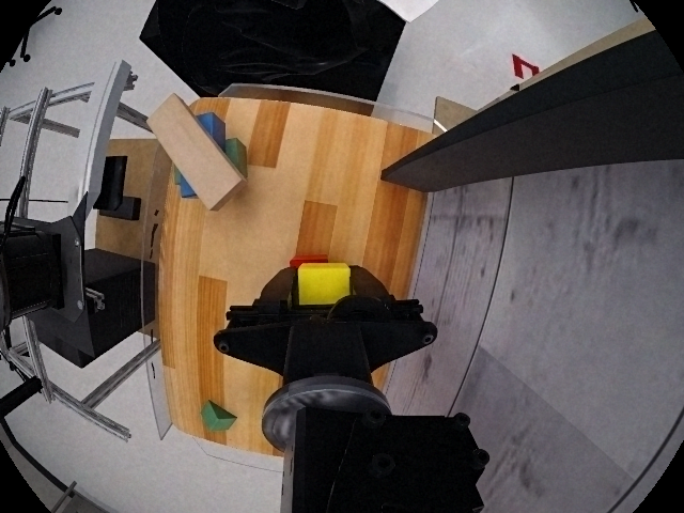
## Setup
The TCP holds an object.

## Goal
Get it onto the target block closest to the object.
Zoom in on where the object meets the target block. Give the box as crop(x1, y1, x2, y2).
crop(260, 220, 390, 350)
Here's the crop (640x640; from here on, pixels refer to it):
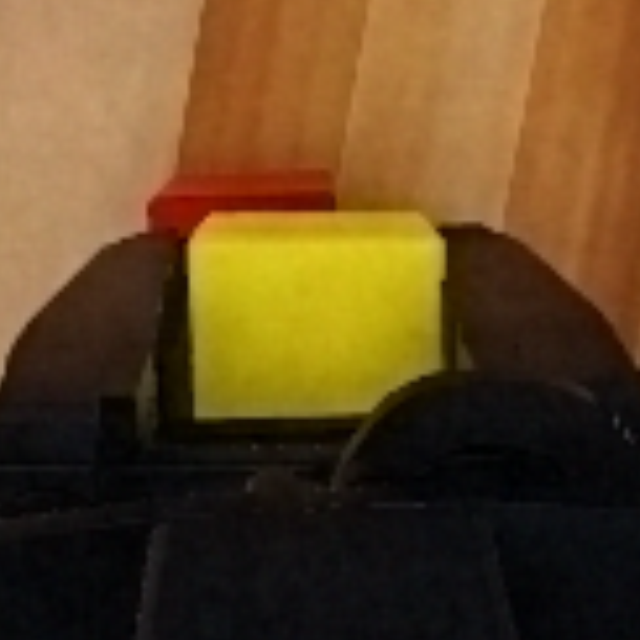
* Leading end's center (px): (314, 319)
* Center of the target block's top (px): (244, 288)
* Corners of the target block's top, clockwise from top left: (146, 199), (335, 191), (342, 374), (158, 381)
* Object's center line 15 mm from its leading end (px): (316, 339)
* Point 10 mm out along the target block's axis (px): (241, 302)
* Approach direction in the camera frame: [-0.07, -0.13, 0.99]
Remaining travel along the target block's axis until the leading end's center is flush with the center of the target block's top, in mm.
Unclear when looking along the axis: about 7 to 29 mm. A side view would help.
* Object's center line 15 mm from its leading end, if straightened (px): (314, 347)
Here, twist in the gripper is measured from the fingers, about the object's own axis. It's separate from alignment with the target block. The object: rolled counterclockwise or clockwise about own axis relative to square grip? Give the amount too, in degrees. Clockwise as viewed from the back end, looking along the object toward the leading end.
2° clockwise
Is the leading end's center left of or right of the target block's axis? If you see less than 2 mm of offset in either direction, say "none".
Right
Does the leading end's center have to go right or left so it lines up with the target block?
Left
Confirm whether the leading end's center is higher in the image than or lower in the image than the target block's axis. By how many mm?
1.3 mm higher
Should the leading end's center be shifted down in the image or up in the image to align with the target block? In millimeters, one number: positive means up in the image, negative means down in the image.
-1.3
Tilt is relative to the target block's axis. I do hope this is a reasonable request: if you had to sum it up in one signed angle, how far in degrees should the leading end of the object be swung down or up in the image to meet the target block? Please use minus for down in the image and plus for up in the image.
+4°
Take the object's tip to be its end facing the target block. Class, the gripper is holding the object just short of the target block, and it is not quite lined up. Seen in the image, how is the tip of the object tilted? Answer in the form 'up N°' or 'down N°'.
down 4°
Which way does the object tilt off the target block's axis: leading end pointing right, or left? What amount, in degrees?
1° left
